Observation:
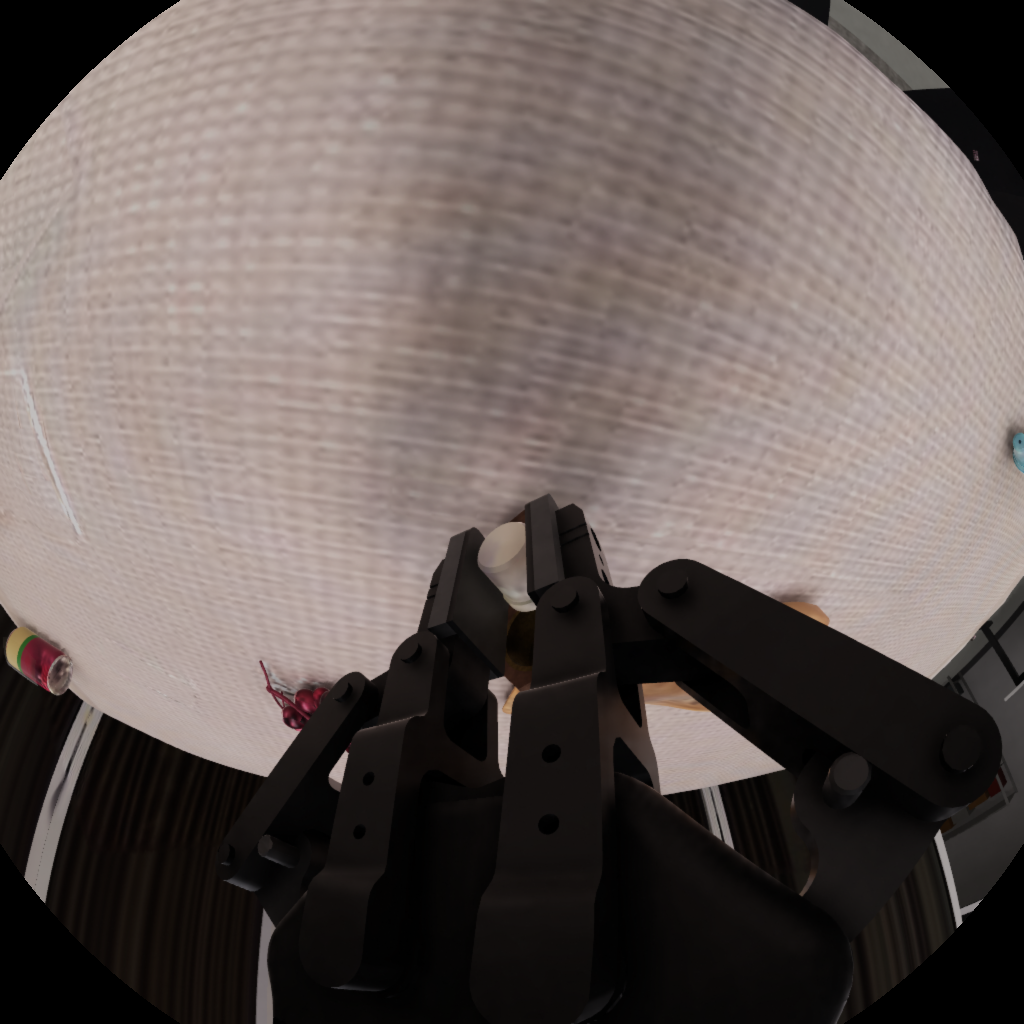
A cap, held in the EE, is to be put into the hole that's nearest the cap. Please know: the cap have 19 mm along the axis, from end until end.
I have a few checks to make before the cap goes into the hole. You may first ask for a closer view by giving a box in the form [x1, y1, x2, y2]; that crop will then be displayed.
[460, 500, 680, 720]
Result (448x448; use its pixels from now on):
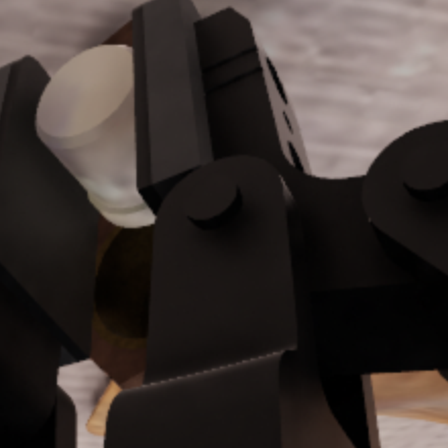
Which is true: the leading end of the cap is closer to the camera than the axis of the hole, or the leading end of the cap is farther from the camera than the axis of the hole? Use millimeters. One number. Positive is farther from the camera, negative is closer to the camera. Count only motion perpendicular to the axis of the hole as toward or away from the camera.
-2.0
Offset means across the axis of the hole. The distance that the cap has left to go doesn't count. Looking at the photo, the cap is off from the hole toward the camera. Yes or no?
Yes
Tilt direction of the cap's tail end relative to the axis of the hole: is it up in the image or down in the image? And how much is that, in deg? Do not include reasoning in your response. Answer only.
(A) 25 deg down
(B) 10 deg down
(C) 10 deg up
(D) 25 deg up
C
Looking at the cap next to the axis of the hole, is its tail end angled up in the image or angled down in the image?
Up
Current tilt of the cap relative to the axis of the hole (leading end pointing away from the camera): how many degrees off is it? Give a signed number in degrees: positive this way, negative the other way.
+7
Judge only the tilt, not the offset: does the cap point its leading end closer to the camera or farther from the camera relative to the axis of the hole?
Farther
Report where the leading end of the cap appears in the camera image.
(152, 174)
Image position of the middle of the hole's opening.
(150, 269)
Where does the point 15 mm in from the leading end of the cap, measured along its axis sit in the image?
(99, 106)
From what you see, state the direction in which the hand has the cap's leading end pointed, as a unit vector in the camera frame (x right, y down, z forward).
[0.48, 0.69, 0.55]
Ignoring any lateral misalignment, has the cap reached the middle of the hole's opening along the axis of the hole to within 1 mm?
No
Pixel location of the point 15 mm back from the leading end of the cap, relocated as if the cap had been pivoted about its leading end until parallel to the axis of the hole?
(78, 117)
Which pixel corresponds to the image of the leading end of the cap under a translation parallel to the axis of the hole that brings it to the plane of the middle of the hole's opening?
(202, 213)
